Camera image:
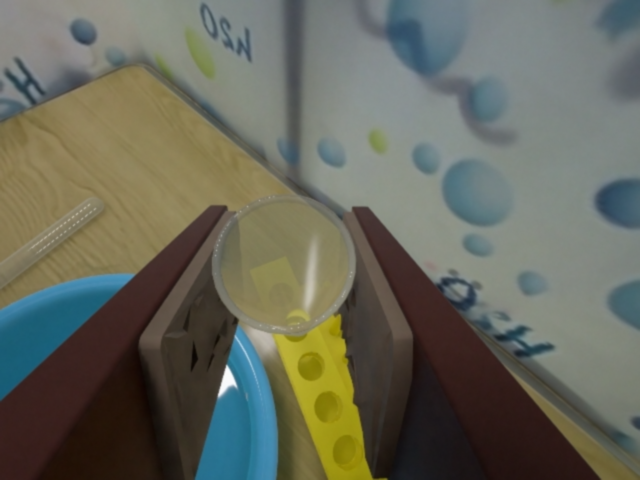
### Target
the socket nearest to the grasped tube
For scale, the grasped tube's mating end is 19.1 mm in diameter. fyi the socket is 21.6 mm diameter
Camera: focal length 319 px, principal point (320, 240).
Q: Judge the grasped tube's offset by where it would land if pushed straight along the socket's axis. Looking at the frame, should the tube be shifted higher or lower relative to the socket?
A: Higher
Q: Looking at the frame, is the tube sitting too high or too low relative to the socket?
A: Too low
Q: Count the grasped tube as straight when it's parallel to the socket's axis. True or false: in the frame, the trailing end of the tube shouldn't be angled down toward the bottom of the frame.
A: True
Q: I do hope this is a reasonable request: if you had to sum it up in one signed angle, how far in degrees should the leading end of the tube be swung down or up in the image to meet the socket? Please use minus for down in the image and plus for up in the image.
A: -11°
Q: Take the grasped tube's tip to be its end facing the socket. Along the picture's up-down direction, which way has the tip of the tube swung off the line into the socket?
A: Upward
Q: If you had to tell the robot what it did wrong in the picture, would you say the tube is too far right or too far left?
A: I'd say it's too far right.
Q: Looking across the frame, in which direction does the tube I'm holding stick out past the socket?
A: To the right.
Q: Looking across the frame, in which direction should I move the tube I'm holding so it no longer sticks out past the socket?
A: To the left.
